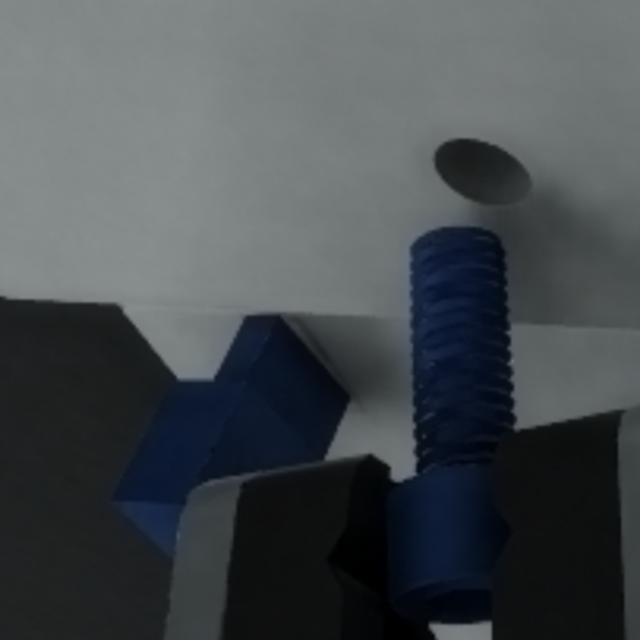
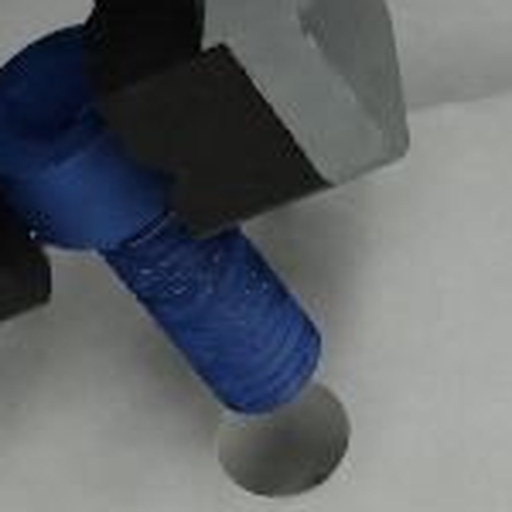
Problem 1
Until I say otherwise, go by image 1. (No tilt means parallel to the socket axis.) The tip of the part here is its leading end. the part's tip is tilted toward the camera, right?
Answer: yes
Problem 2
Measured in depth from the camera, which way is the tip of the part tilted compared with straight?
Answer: Toward the camera
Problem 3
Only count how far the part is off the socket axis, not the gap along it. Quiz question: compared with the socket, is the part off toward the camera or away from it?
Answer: Away from it
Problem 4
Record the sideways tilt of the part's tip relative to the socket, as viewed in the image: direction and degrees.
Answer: Left, 23°
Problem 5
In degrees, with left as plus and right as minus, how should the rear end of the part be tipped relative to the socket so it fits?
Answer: +23°
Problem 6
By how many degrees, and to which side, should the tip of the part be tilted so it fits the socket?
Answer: 23° to the right
